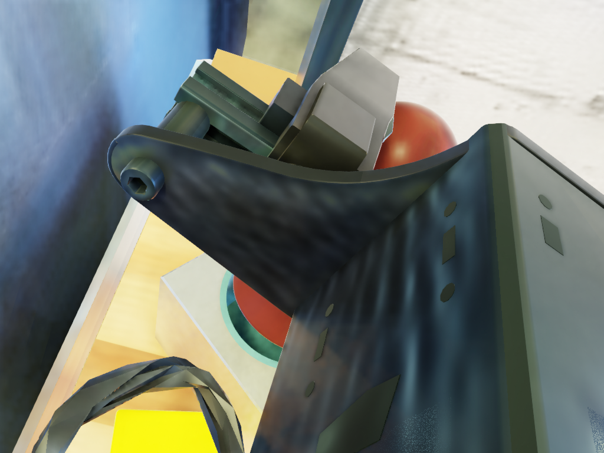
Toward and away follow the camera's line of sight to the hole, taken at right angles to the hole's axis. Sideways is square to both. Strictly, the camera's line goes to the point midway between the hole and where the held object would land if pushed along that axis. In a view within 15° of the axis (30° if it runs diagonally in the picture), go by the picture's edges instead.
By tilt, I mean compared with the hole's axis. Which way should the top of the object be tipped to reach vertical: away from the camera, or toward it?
toward

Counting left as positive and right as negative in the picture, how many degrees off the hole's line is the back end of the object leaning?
-6.9°

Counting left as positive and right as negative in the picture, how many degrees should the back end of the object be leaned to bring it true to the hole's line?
6.9°

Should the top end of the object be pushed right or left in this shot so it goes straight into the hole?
Left.

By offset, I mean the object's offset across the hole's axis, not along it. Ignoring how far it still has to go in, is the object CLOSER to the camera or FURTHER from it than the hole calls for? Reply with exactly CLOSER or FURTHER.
CLOSER

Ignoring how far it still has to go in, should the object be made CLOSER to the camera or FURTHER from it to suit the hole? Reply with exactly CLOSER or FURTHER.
FURTHER
